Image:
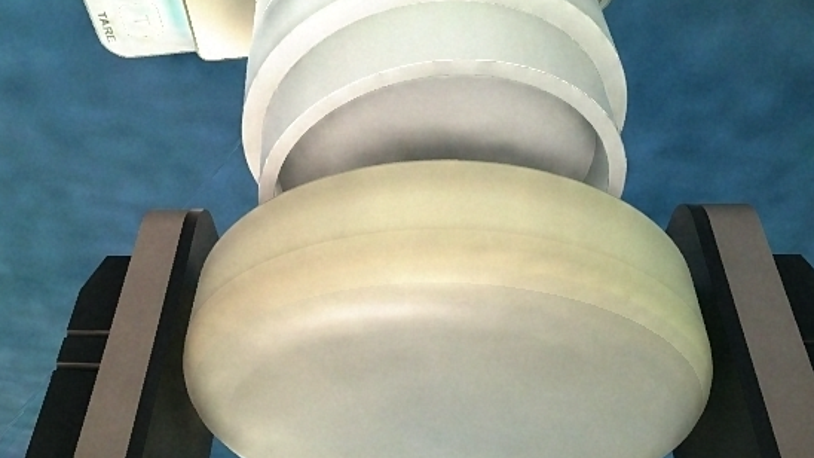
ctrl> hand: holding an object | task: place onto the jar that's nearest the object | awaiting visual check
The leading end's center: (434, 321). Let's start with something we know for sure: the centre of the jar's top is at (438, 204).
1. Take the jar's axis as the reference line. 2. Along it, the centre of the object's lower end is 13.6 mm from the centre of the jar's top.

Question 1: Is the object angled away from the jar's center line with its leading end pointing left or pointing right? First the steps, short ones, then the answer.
Leading end at (434, 321)
10 mm back along its center line: (435, 400)
If it were straight, that would be at (443, 399)
The difference has a component of 7.5 px left
At about 9.29 px/mm, that's 7.5 / 9.29 = 0.8 mm
Its tail end leans asin(0.8 / 10) = 5° that way, so its leading end points right
Final answer: right

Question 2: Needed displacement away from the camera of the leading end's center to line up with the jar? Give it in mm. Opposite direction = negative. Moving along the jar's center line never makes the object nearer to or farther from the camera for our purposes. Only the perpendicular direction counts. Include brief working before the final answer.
Leading end at (434, 321), jar at (438, 204)
Gap along the axis ≈ 13.6 mm
Pushed straight on, it lands at (424, 230)
Its miss has a component of 23.9 px away from the camera
Scale that way ≈ 5.11 px/mm
Offset = 23.9 / 5.11 = 4.7 mm
Final answer: -4.7
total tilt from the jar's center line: 5 deg
